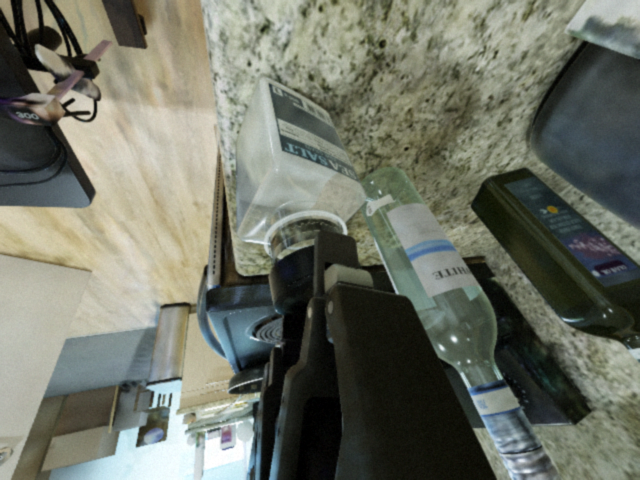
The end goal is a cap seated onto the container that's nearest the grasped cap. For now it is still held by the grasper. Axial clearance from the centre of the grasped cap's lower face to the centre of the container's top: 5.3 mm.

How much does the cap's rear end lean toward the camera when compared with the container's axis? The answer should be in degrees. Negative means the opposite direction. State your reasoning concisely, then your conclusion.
Leading end at [313, 268]
10 mm back along its center line: [317, 283]
If it were straight, that would be at [316, 283]
The difference has a component of 0.4 px away from the camera
At about 0.75 px/mm, that's 0.4 / 0.75 = 0.5 mm
Its rear end leans asin(0.5 / 10) = 3° that way, so its leading end points toward the camera
=> -3

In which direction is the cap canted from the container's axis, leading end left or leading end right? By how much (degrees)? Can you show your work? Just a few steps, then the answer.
Leading end at [313, 268]
10 mm back along its center line: [317, 283]
If it were straight, that would be at [316, 283]
The difference has a component of 1.1 px right
At about 1.69 px/mm, that's 1.1 / 1.69 = 0.7 mm
Its rear end leans asin(0.7 / 10) = 4° that way, so its leading end points left
=> Left, 4°

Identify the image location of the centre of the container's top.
[311, 261]

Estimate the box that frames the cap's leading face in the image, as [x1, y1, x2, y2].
[268, 242, 355, 289]

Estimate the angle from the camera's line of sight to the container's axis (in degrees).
59°

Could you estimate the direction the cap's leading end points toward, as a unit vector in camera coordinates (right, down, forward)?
[-0.27, -0.80, 0.54]

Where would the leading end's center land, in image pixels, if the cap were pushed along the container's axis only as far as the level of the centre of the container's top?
[311, 261]

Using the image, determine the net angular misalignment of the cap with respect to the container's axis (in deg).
5°
